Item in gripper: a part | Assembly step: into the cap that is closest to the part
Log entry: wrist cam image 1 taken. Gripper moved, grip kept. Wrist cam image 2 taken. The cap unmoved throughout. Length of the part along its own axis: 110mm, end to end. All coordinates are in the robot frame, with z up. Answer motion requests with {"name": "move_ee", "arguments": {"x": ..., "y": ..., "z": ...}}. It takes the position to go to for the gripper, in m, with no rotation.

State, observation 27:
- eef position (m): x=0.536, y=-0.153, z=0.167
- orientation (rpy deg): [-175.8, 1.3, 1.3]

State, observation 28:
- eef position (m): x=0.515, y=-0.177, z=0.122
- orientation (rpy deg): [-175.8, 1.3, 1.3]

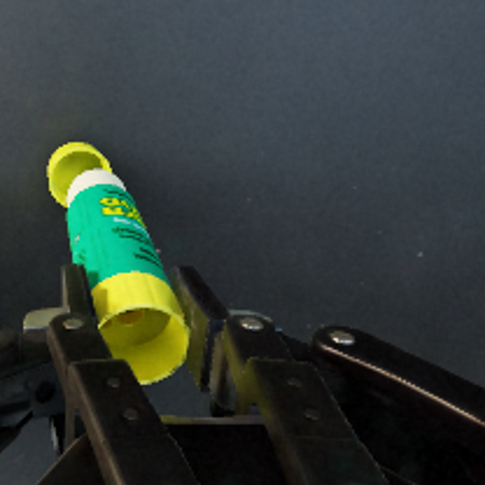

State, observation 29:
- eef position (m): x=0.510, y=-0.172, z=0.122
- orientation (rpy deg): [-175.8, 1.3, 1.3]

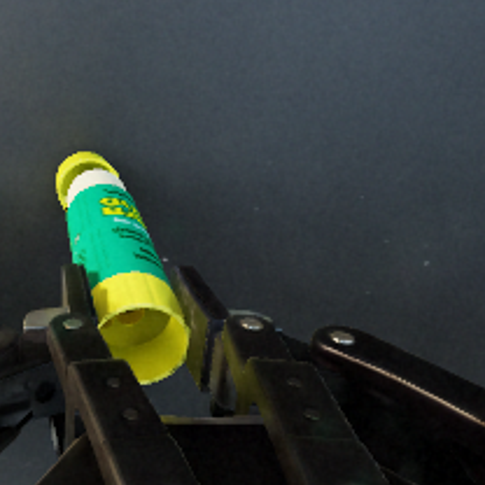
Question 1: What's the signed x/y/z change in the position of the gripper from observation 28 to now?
x=-0.005, y=0.005, z=0.000
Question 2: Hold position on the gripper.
{"name": "move_ee", "arguments": {"x": 0.510, "y": -0.172, "z": 0.122}}
